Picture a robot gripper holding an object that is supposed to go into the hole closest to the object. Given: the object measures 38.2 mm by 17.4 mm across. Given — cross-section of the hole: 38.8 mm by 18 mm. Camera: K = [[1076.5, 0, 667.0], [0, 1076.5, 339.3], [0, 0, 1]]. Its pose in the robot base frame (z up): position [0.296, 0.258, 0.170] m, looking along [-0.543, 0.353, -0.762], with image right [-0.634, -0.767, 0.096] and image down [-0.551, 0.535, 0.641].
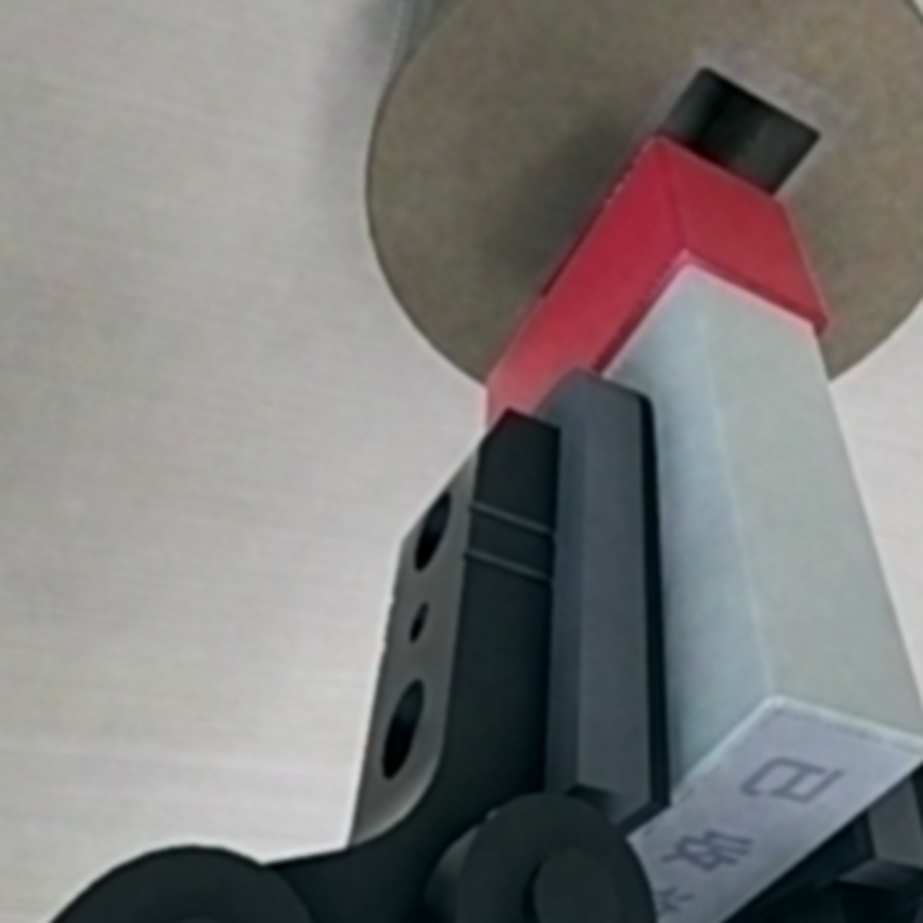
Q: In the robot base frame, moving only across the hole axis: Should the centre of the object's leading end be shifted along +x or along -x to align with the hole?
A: -x
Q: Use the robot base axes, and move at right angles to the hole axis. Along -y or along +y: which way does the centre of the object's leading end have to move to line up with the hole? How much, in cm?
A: 0.48 cm -y
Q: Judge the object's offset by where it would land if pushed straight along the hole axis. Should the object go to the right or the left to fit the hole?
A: It should go to the right.
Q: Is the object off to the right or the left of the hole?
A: It's off to the left.
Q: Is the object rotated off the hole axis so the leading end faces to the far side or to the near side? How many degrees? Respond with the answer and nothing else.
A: 2° to the far side
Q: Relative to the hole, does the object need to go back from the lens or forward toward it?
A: Back from the lens, 1.7 mm.
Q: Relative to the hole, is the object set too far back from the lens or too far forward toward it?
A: Too far forward toward the lens, 1.7 mm.
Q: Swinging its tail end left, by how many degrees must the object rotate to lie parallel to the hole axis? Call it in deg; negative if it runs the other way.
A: 1
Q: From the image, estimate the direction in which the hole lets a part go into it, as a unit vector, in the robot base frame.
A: [0.00, 0.00, -1.00]
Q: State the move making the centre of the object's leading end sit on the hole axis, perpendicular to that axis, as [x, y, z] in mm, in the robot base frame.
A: [-5.2, -4.8, 0.0]
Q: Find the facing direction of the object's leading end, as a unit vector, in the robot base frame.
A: [-0.02, 0.04, -1.00]
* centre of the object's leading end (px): [629, 298]
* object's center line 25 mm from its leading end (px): [651, 448]
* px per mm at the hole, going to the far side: 6.5
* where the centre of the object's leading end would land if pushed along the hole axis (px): [619, 216]
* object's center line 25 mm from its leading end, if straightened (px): [646, 456]
